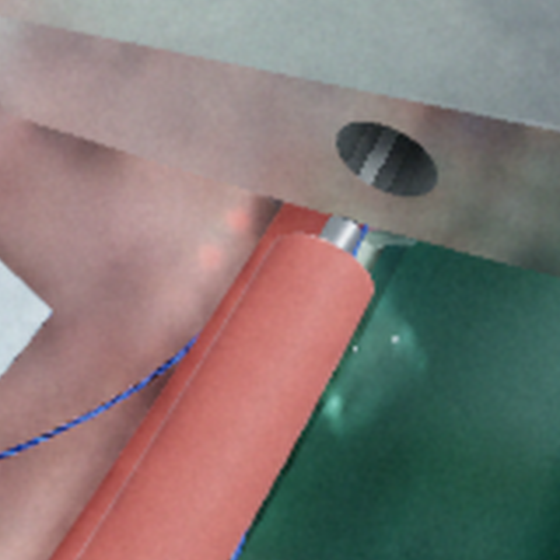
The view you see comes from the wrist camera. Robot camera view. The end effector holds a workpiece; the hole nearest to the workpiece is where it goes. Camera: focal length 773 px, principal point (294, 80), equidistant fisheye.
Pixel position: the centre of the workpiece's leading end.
(346, 225)

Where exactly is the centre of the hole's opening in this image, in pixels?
(385, 160)

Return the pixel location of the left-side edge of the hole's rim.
(336, 134)

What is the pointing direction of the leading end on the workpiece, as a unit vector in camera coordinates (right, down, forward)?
[0.45, -0.68, 0.58]

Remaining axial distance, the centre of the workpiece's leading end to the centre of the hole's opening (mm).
10.0 mm

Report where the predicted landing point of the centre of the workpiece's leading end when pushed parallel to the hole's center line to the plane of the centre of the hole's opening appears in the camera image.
(377, 170)

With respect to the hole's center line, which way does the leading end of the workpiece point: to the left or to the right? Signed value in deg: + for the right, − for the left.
-1

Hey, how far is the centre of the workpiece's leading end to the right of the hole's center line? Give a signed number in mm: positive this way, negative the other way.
-0.4

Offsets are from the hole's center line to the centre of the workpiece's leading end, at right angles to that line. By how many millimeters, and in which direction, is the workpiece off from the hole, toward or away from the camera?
3.2 mm away from the camera

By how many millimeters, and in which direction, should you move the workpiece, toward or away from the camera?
3.2 mm toward the camera
